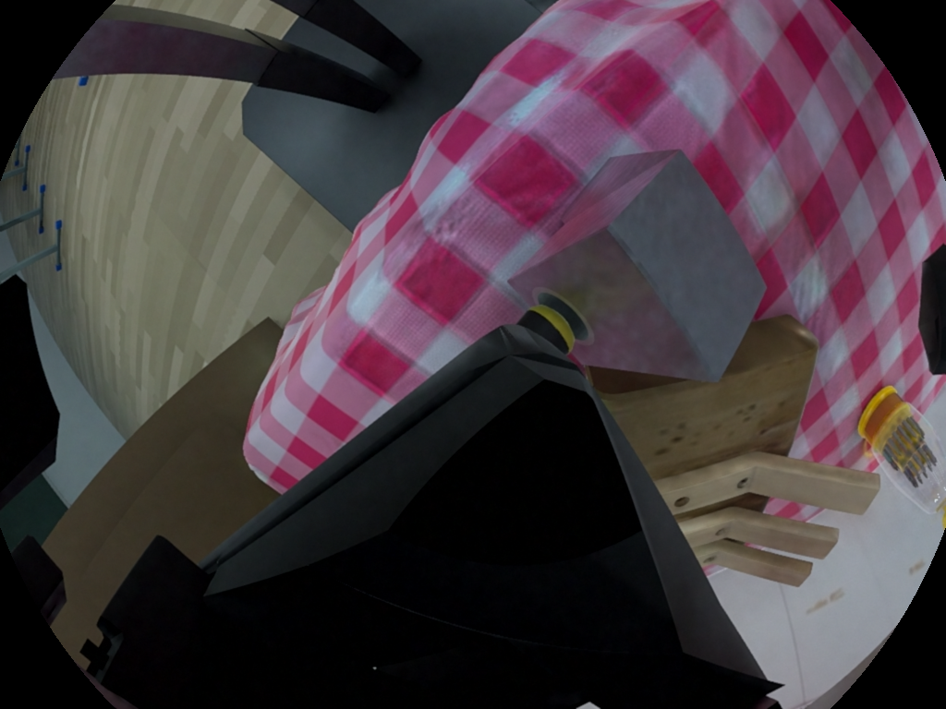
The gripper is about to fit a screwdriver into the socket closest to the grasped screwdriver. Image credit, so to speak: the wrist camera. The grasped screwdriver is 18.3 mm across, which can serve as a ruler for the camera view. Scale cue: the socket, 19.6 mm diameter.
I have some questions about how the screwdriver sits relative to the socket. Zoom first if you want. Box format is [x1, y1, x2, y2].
[510, 260, 610, 360]
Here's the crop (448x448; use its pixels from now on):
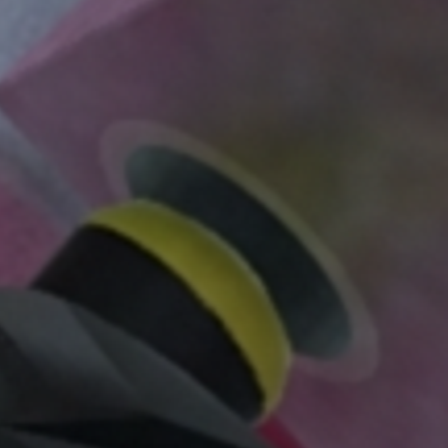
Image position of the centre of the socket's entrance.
(235, 255)
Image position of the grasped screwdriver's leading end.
(219, 275)
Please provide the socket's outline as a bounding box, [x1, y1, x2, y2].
[124, 144, 352, 359]
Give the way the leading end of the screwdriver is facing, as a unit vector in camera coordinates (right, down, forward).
[0.73, -0.67, 0.11]
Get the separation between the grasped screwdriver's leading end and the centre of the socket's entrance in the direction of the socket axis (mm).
0 mm
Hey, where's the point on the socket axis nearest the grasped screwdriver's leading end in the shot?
(232, 259)
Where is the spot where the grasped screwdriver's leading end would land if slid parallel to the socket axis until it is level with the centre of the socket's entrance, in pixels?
(222, 271)
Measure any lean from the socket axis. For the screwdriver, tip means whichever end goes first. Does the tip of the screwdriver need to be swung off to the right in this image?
No.
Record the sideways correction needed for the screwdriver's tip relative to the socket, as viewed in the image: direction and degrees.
Left, 3°
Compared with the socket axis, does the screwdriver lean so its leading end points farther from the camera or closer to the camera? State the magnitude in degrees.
Farther, 1 degree
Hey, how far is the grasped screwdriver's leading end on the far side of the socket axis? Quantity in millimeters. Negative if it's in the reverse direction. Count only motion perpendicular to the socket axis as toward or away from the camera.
4
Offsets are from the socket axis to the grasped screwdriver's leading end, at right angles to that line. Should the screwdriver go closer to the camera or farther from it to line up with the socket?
Closer
